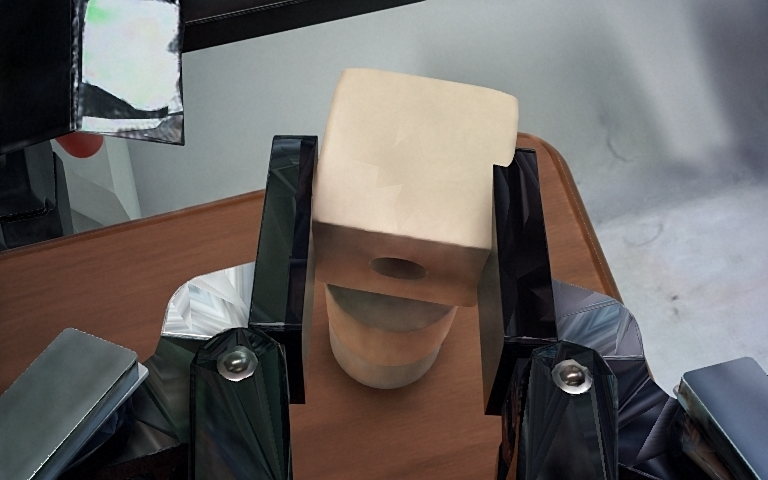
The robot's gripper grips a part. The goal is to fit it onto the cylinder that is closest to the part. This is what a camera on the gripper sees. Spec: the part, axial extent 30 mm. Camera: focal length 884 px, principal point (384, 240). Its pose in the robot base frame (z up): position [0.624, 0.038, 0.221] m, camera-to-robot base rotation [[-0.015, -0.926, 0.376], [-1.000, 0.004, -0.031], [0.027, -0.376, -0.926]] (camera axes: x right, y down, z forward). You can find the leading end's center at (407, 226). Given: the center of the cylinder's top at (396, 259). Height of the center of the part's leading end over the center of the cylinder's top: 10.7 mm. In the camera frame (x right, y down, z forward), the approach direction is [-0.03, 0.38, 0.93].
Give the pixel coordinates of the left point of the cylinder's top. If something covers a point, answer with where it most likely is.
(321, 250)
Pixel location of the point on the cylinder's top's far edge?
(404, 192)
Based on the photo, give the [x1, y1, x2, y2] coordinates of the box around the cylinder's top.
[321, 193, 469, 332]
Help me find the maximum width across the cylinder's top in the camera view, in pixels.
148
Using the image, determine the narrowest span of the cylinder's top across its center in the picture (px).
138
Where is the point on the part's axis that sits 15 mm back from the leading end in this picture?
(411, 193)
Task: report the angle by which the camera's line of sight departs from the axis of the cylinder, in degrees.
21.0
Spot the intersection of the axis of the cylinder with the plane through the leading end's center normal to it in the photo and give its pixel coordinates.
(398, 239)
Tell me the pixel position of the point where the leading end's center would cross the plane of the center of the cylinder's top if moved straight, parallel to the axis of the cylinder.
(404, 247)
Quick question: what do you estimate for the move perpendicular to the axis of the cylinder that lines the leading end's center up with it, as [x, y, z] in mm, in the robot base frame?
[-2.5, 1.7, 0.0]
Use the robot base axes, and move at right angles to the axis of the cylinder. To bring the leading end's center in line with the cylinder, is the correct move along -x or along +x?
-x
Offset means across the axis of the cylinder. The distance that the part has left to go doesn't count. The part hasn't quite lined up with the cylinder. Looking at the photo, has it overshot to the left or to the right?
It has overshot to the right.
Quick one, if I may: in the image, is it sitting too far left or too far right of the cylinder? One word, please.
right
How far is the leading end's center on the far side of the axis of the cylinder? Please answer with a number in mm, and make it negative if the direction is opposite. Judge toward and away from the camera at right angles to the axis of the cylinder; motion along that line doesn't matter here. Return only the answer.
3
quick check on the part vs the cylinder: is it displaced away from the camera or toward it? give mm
away from the camera, 3 mm
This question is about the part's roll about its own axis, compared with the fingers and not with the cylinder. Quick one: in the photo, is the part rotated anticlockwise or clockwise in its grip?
It's rotated clockwise in its grip.
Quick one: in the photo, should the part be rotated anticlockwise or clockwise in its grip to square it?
It should be rotated anticlockwise in its grip.
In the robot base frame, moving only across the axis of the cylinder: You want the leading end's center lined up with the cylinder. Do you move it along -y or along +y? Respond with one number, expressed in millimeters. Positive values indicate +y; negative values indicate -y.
2
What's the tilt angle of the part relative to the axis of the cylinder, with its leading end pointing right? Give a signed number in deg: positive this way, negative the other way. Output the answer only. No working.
-0.3
